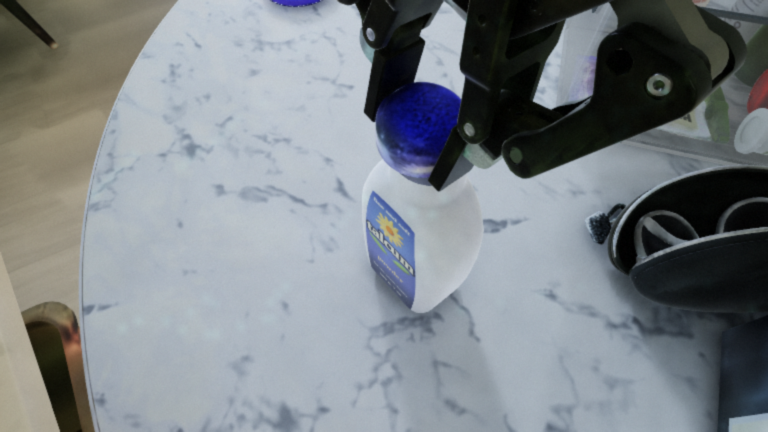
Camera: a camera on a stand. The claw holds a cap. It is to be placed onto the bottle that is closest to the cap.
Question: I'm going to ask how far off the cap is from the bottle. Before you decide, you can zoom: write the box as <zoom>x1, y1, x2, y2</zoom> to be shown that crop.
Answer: <zoom>350, 60, 510, 220</zoom>
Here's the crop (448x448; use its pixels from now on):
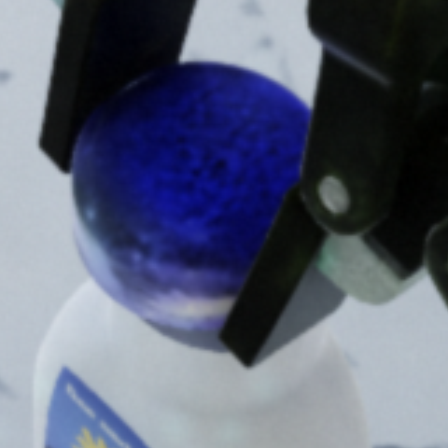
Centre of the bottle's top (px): [225, 258]
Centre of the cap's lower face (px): [197, 219]
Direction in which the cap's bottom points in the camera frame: [0.00, 0.36, 0.93]
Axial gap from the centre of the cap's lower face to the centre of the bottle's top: 4 mm
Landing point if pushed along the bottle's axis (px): [195, 235]
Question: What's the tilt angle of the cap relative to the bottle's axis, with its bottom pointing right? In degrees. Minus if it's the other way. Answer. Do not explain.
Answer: -1
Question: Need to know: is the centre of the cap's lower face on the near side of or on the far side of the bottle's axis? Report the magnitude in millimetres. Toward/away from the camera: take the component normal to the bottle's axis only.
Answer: Far side, 4 mm
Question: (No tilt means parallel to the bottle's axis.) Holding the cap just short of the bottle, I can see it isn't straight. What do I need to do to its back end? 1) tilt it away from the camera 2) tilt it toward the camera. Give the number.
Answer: 1
